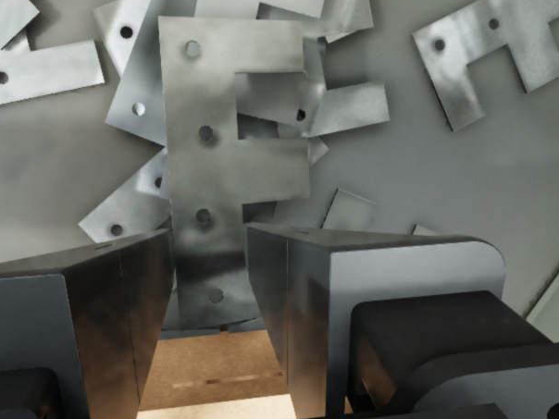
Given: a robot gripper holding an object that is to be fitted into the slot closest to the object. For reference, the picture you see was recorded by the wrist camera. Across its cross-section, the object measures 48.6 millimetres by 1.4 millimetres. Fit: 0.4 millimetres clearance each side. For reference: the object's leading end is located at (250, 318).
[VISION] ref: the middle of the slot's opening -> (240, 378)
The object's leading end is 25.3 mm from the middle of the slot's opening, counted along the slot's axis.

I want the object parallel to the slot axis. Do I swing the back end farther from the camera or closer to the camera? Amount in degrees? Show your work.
If it were straight, the object would be seen about 64° from end-on
It's seen about 66° from end-on
Its back end leans 66 - 64 = 2° farther from the camera, so its leading end points closer to the camera
So: Closer, 2°
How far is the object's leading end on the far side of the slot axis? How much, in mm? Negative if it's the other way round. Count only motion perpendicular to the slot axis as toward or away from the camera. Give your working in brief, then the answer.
Leading end at (250, 318), slot at (240, 378)
Gap along the axis ≈ 25.3 mm
Pushed straight in, it lands at (253, 386)
Its miss has a component of 9.2 px closer to the camera
Scale that way ≈ 1.79 px/mm
Offset = 9.2 / 1.79 = 5.1 mm
So: -5.1
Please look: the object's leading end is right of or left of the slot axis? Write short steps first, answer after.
Leading end at (250, 318), slot at (240, 378)
Gap along the axis ≈ 25.3 mm
Pushed straight in, it lands at (253, 386)
Its miss has a component of 12.4 px right
Scale that way ≈ 2.78 px/mm
Offset = 12.4 / 2.78 = 4.5 mm
So: Right
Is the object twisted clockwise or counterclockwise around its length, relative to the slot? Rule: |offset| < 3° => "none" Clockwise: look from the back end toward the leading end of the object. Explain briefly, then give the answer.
Across its leading end, its midline runs from (179, 330) to (314, 306)
Matched to the slot, that would run from (179, 325) to (318, 311)
So it's rolled about 9° counterclockwise
So: Counterclockwise
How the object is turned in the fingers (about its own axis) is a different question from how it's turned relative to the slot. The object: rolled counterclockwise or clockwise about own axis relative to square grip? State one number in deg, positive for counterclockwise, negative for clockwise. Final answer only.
9
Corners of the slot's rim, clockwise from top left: (172, 384), (306, 369), (307, 372), (172, 388)
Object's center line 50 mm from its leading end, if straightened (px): (243, 175)
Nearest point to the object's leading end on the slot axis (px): (237, 312)
